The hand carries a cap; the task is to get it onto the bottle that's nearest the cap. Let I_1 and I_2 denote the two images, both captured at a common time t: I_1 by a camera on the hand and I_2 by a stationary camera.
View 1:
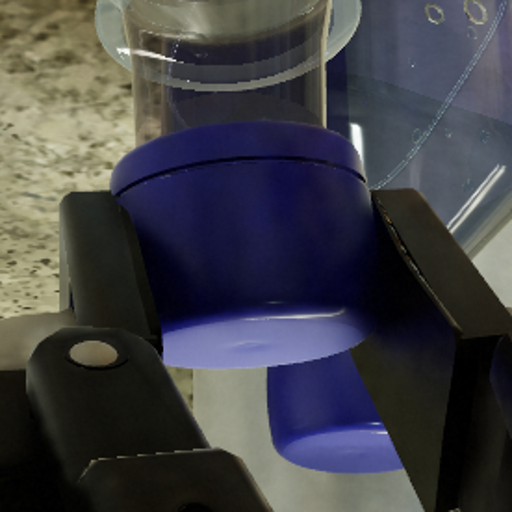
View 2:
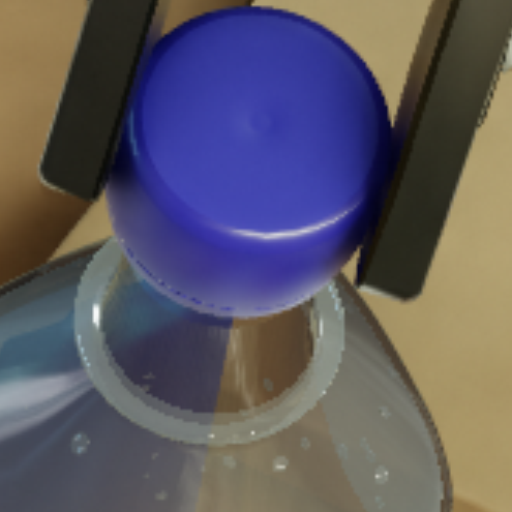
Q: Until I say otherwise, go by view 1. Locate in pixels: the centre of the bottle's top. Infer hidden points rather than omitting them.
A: [229, 143]
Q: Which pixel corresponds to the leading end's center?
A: [232, 164]
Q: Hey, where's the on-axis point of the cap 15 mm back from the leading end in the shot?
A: [243, 287]
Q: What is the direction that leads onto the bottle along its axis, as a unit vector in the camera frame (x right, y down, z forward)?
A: [0.06, -0.89, 0.45]
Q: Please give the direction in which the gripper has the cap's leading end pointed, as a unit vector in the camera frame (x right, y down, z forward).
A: [-0.02, -0.95, 0.31]
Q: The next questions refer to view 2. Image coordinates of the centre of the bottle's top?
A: [224, 241]
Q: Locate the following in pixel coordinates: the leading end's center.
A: [232, 200]
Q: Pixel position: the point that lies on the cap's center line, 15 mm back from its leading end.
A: [251, 147]
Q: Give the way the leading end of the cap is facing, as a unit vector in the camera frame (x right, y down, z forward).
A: [-0.12, 0.33, 0.94]
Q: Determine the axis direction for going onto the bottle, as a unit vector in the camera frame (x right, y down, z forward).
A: [-0.08, 0.49, 0.86]
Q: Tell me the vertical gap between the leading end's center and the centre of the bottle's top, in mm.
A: 4.5 mm
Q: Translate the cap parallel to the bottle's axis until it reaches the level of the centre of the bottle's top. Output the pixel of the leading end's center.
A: [229, 221]
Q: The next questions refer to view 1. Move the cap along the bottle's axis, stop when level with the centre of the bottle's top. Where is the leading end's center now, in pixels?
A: [231, 132]
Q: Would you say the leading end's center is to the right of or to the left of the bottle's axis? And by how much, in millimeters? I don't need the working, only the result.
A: right, 0.3 mm
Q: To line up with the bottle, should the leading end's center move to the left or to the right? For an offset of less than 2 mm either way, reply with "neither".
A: neither
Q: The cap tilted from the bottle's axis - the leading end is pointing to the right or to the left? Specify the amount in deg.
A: left, 3 deg
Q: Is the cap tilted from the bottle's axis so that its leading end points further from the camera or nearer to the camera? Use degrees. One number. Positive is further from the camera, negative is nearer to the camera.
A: -10
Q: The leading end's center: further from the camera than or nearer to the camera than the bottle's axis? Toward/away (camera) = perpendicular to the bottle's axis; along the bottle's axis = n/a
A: nearer
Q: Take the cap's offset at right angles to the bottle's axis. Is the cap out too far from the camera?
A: No
